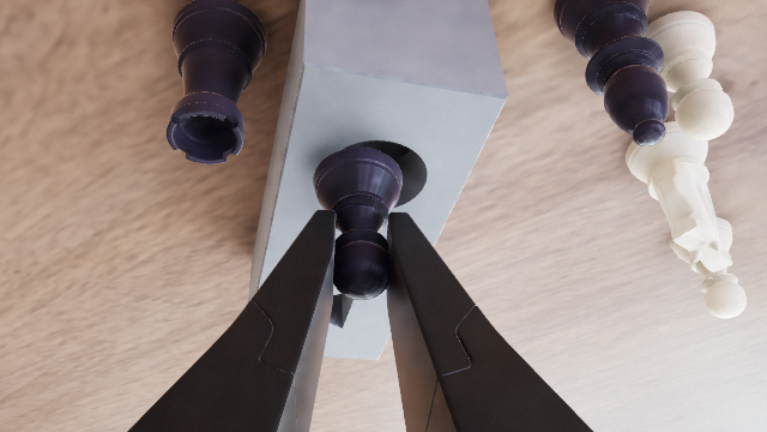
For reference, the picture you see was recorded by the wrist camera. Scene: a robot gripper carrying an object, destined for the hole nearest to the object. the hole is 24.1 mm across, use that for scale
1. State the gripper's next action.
Swing the object's tail end 4° to the far side, pivoting on its leading end. Shift the object 3.9 mm right and 3.4 mm to the far side. Then slide it straight in.
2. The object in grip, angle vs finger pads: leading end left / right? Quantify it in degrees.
left, 2°
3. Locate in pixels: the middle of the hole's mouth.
(375, 177)
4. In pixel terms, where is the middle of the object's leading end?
(357, 180)
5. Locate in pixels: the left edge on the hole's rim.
(322, 179)
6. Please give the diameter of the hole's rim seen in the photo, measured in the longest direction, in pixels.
105 px
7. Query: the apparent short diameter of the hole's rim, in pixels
70 px
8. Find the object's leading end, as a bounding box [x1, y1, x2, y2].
[313, 146, 402, 211]
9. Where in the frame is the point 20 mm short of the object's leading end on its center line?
(360, 248)
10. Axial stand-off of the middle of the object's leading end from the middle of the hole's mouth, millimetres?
3.7 mm
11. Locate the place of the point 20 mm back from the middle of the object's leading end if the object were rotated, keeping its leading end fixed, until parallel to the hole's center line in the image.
(360, 252)
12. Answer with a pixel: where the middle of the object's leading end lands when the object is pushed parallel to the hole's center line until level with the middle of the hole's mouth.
(357, 168)
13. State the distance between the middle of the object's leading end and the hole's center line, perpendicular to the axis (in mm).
5.2 mm
